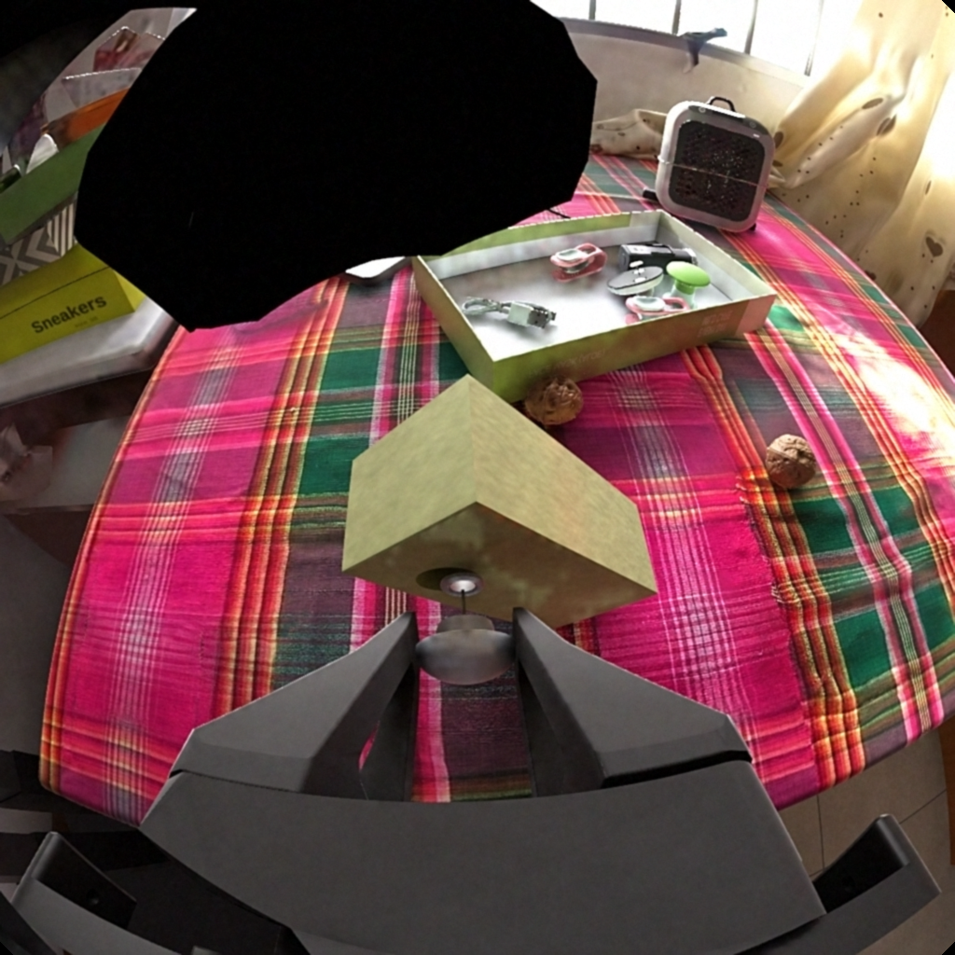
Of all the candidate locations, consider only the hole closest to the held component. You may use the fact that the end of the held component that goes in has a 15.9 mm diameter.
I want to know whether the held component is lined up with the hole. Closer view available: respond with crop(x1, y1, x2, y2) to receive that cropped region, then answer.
crop(350, 500, 550, 700)
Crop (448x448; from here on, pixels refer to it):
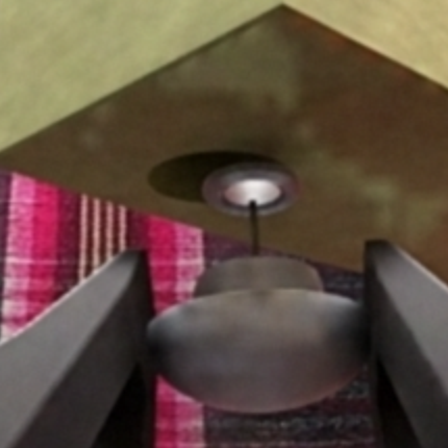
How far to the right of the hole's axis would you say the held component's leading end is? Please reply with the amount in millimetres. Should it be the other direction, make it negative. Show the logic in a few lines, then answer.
Leading end at (251, 177), hole at (218, 178)
Gap along the axis ≈ 2.6 mm
Pushed straight in, it lands at (250, 159)
Its miss has a component of 32.6 px right
Scale that way ≈ 7.59 px/mm
Offset = 32.6 / 7.59 = 4.3 mm
So: 4.3
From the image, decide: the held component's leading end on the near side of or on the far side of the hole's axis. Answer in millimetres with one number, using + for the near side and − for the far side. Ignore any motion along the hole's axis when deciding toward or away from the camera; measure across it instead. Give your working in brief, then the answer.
Leading end at (251, 177), hole at (218, 178)
Gap along the axis ≈ 2.6 mm
Pushed straight in, it lands at (250, 159)
Its miss has a component of 18.6 px to the near side
Scale that way ≈ 2.84 px/mm
Offset = 18.6 / 2.84 = 6.5 mm
So: 6.5
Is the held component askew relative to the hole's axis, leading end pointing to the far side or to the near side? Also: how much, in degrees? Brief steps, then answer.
Leading end at (251, 177)
30 mm back along its center line: (264, 405)
If it were straight, that would be at (263, 409)
The difference has a component of 3.1 px to the near side
At about 1.28 px/mm, that's 3.1 / 1.28 = 2.4 mm
Its back end leans asin(2.4 / 30) = 5° that way, so its leading end points to the far side
So: Far side, 5°
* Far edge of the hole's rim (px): (220, 203)
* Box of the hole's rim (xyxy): [147, 150, 290, 203]
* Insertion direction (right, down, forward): [-0.06, -0.82, 0.56]
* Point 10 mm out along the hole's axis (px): (221, 249)
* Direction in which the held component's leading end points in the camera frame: [-0.06, -0.78, 0.63]
